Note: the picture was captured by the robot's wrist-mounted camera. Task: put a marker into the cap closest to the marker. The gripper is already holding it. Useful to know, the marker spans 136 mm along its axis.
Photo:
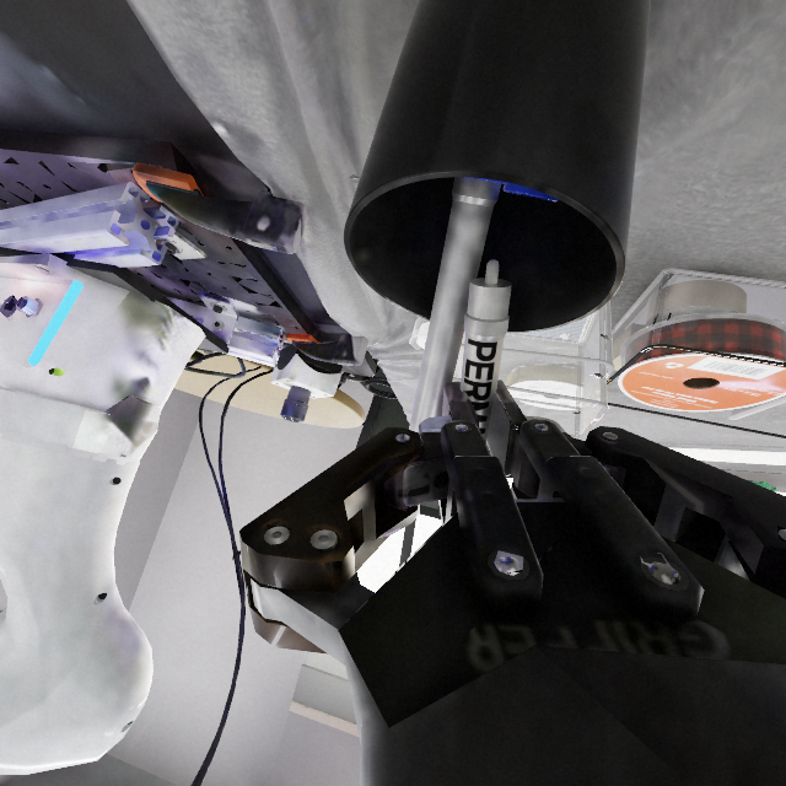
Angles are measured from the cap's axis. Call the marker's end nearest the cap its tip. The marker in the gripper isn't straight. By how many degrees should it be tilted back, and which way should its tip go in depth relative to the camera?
5°, tip away from the camera
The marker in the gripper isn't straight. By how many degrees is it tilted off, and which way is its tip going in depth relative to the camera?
5°, tip toward the camera
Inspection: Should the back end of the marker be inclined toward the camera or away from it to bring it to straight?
The back end should be inclined 5° toward the camera.
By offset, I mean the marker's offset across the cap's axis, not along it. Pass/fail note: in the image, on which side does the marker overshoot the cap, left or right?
Left
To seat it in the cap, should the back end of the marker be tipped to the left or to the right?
left
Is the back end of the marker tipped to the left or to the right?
right
